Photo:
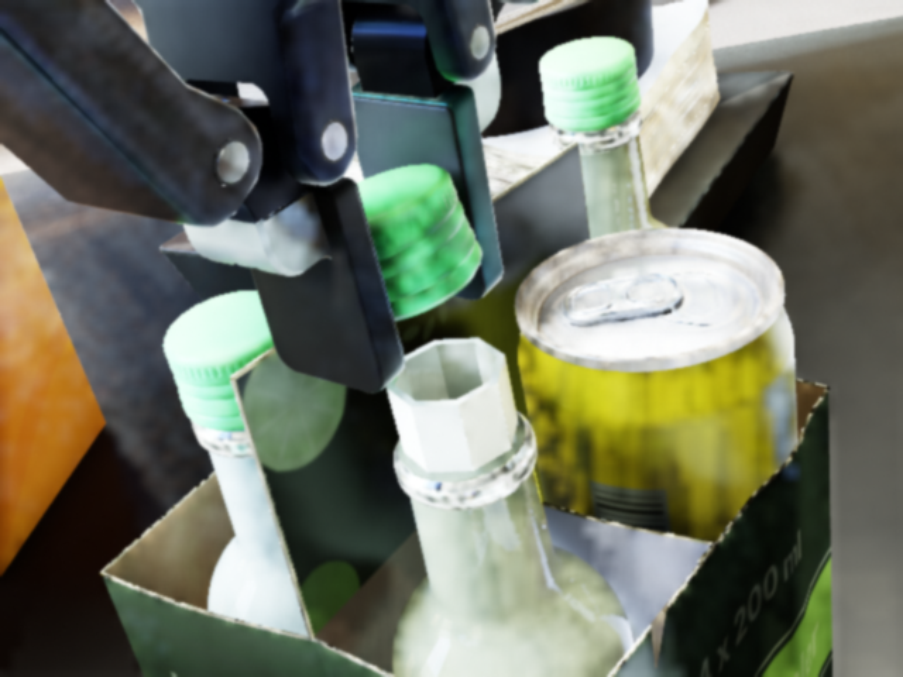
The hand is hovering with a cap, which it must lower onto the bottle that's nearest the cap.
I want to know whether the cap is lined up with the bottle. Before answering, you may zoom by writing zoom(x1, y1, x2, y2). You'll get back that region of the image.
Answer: zoom(260, 120, 570, 430)
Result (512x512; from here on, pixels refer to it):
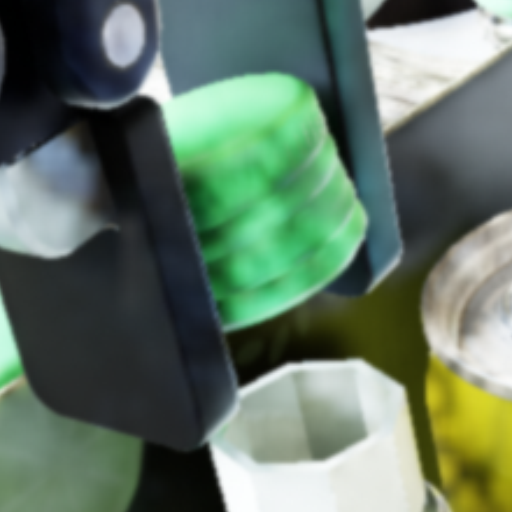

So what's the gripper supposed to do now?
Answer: Tilt the cap's back end 9° to the right and 8° toward the viewer, pivoting on its bottom. Shift the cap 2.0 mm to the right and 5.8 mm toward the viewer. Then guide it straight on.

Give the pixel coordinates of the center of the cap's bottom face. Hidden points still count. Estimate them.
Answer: (252, 278)

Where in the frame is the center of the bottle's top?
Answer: (305, 413)

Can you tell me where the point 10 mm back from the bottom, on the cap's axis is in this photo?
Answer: (215, 191)

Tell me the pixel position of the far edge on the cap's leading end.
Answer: (245, 233)

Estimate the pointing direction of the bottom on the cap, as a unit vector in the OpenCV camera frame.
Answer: [0.35, 0.84, 0.41]

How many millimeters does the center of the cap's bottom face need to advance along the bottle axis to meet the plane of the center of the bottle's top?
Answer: 13.7 mm

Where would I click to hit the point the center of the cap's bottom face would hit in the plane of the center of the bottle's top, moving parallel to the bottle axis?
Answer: (279, 388)

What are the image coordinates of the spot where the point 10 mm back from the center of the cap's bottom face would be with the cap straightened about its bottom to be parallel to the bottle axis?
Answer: (231, 191)
